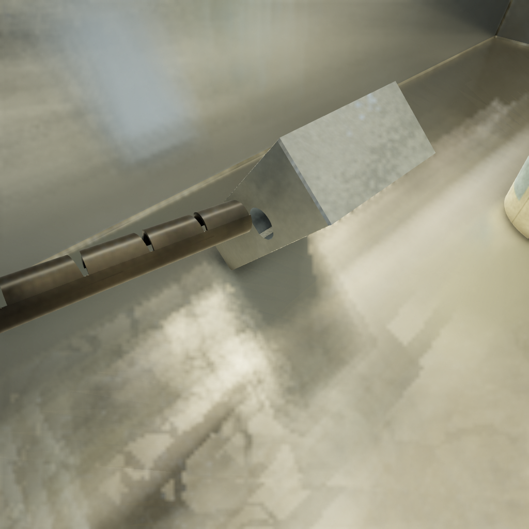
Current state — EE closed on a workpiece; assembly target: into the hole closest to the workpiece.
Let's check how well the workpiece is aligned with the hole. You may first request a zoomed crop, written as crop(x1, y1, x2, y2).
crop(170, 120, 330, 280)
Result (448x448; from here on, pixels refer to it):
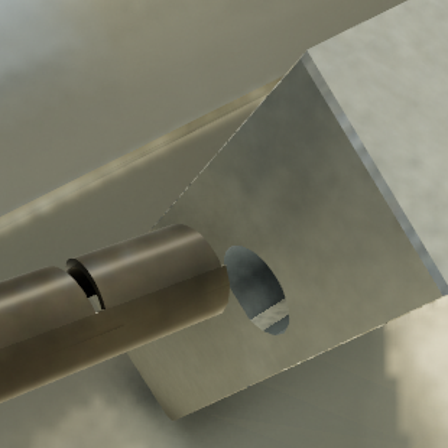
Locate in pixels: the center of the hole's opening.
(255,291)
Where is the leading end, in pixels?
(199,268)
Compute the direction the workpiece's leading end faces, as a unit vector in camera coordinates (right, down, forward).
[0.75, -0.37, 0.54]
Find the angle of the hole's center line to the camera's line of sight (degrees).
63°
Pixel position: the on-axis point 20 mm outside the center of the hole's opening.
(116,376)
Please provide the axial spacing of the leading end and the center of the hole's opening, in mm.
7.3 mm
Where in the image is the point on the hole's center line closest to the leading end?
(207,321)
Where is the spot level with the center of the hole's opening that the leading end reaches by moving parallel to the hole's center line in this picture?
(251,239)
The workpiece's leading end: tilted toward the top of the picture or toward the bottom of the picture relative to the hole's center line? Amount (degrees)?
Down, 8°
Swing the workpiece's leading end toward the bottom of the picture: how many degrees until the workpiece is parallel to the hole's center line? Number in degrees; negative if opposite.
-8
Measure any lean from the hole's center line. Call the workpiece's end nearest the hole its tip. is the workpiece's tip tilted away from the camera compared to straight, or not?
yes
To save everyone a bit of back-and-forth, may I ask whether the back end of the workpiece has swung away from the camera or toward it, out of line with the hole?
Toward
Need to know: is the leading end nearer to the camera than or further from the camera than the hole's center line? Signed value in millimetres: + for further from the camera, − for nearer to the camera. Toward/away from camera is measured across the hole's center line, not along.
-5.4
